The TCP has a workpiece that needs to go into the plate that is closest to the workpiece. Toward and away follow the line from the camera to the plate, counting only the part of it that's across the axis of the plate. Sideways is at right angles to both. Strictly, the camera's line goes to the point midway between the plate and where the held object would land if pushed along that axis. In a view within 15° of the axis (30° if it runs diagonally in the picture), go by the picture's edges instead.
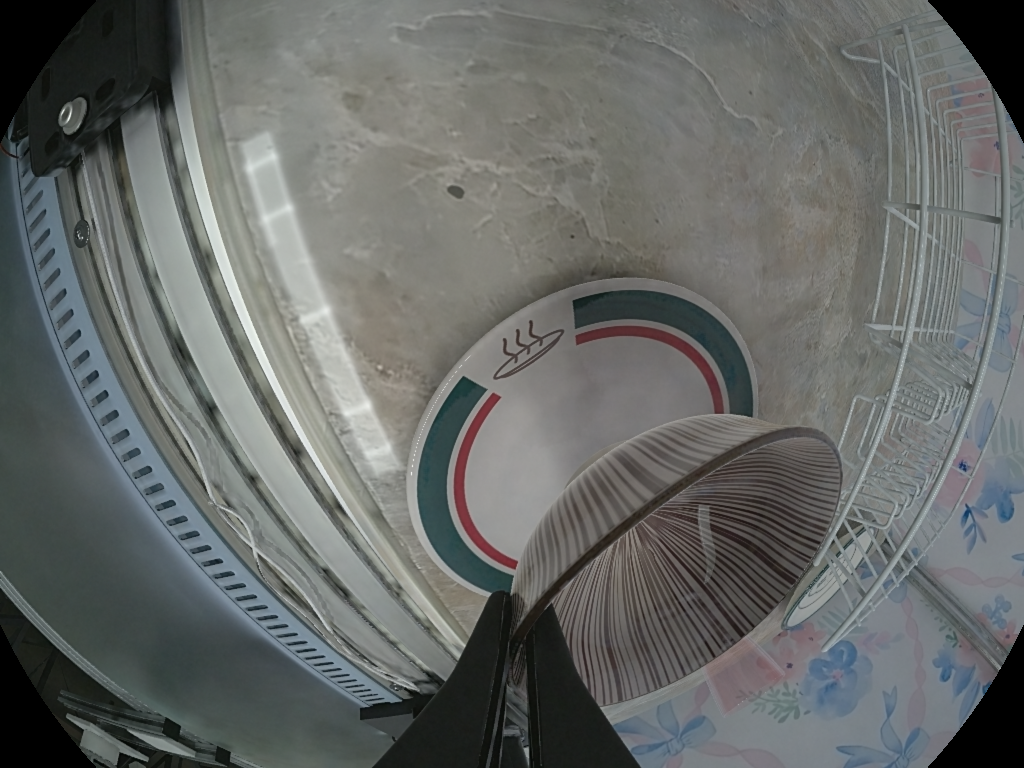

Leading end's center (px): x=617, y=493
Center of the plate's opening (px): x=612, y=482
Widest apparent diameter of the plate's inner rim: 368 px
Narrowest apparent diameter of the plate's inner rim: 274 px
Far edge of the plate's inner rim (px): x=667, y=559
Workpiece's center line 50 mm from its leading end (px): x=690, y=589
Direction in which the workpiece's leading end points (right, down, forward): [-0.23, -0.36, 0.90]
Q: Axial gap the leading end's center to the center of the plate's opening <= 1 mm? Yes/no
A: No
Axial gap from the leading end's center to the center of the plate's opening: 22.7 mm
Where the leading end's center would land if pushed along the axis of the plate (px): x=594, y=461
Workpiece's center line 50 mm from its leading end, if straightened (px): x=687, y=591
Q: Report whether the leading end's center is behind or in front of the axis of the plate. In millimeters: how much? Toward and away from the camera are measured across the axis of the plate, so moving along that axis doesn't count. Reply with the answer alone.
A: In front, 17.3 mm
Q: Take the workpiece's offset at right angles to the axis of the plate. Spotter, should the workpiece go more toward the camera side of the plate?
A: No
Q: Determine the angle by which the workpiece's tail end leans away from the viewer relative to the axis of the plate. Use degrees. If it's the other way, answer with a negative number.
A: 0
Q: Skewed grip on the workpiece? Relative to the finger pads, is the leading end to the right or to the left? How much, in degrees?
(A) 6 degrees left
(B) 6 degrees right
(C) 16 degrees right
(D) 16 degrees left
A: D
